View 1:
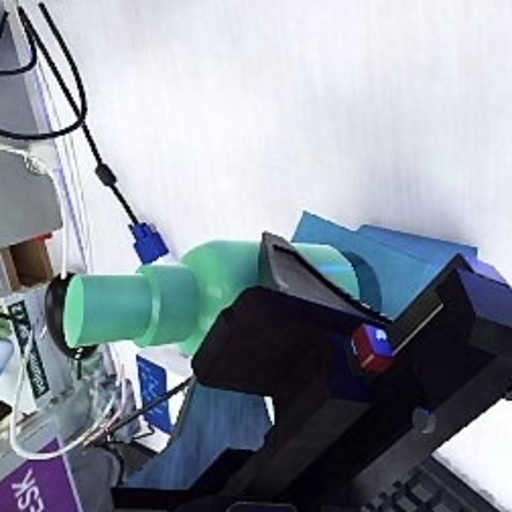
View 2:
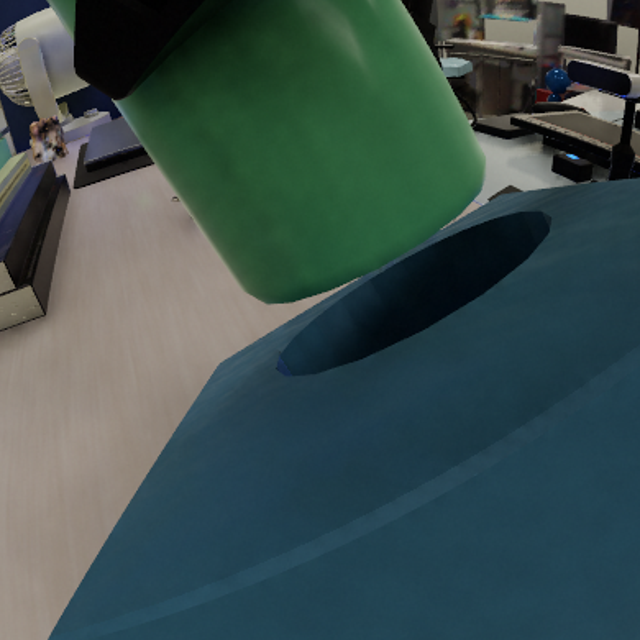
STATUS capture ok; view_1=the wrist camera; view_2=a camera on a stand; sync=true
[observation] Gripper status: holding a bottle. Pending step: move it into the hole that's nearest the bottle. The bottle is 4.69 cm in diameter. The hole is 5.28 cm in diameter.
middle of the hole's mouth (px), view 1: [336, 301]
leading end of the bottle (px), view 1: [322, 291]
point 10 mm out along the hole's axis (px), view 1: [324, 298]
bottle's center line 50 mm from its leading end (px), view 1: [240, 297]
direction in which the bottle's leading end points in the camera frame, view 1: [0.72, 0.12, 0.68]
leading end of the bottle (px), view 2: [365, 226]
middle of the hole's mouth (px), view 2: [408, 284]
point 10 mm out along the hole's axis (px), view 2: [379, 233]
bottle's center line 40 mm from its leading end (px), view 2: [242, 28]
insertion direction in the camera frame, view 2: [0.52, 0.83, 0.20]
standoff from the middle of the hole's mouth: 1.2 cm
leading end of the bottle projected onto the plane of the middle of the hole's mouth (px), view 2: [399, 285]
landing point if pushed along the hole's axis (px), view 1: [336, 294]
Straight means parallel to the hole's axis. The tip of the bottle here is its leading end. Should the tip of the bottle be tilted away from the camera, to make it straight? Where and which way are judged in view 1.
Yes
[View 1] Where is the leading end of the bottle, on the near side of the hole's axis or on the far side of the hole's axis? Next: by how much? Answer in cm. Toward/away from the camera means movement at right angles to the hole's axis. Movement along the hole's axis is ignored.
0.0 cm
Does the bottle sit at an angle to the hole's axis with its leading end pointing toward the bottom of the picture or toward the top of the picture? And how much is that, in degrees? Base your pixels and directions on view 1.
up, 11°
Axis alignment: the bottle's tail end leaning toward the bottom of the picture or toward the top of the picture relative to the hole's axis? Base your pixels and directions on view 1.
down
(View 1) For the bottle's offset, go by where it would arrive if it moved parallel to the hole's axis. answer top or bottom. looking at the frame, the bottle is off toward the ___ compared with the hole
top
